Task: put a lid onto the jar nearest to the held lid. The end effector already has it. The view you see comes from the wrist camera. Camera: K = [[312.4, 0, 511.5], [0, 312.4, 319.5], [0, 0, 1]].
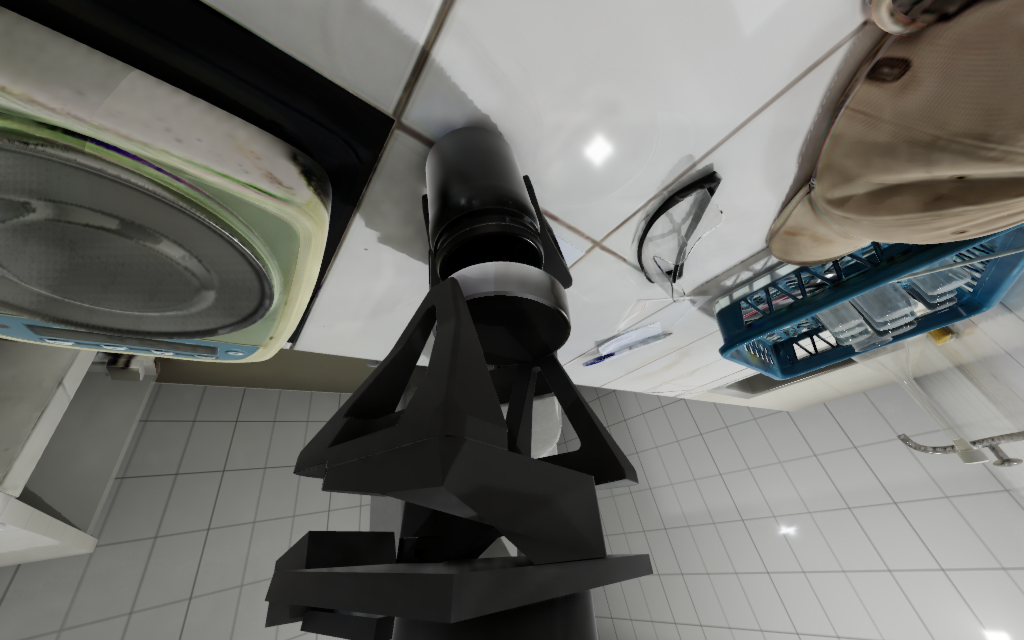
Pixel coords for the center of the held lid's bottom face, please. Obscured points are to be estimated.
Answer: (502,307)

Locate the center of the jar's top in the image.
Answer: (492,271)

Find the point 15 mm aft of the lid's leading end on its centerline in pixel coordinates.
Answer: (501,332)

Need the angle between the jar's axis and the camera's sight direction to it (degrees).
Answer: 50°

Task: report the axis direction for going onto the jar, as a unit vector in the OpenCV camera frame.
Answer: [-0.19, -0.84, 0.51]

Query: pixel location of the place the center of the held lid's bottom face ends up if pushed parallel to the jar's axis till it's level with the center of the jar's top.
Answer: (493,268)

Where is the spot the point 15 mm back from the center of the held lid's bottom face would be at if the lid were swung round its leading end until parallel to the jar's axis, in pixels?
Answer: (507,333)

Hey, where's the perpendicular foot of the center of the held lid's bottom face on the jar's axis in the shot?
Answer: (500,310)

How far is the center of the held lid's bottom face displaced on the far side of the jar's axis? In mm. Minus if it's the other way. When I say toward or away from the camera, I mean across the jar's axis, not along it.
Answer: -2.5

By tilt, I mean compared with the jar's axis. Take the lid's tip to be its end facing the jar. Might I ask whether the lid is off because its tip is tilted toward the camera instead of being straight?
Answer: No

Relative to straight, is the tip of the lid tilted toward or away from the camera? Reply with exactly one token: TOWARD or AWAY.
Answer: AWAY

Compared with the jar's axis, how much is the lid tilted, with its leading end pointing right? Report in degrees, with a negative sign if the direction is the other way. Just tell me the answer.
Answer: +10

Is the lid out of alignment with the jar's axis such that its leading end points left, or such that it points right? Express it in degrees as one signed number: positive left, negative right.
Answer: -10

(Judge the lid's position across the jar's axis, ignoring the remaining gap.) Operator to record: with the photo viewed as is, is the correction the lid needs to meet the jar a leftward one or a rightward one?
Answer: Leftward

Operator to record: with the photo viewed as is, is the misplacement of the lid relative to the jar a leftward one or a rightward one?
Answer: Rightward
